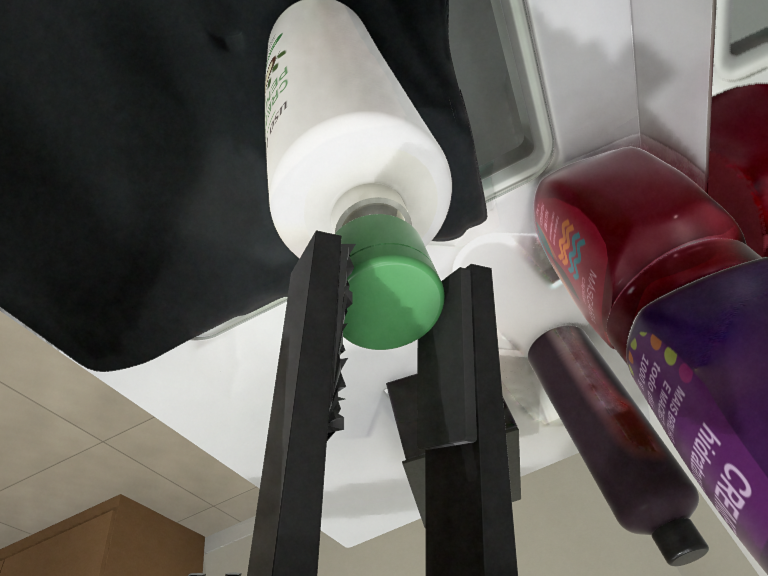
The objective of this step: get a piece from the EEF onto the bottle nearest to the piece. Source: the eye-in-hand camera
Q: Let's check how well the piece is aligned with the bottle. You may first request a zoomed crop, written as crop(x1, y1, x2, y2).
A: crop(250, 130, 470, 350)
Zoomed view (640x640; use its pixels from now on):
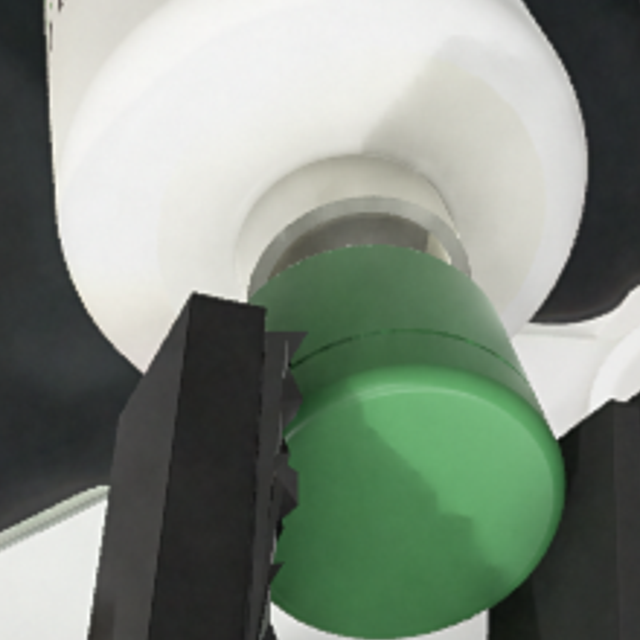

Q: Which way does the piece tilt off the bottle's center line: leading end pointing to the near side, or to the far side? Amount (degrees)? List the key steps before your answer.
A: If it were straight, the piece would be seen about 38° from end-on
It's seen about 33° from end-on
Its back end leans 38 - 33 = 5° to the near side, so its leading end points to the far side
Final answer: 5 degrees to the far side

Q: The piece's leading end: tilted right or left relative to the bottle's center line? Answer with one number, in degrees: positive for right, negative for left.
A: 1
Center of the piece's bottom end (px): [362, 377]
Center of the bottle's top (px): [360, 296]
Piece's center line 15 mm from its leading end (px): [385, 456]
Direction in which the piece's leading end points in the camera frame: [-0.17, -0.57, 0.80]
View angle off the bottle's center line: 35 degrees
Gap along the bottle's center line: 14.2 mm
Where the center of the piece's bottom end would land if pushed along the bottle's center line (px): [339, 304]
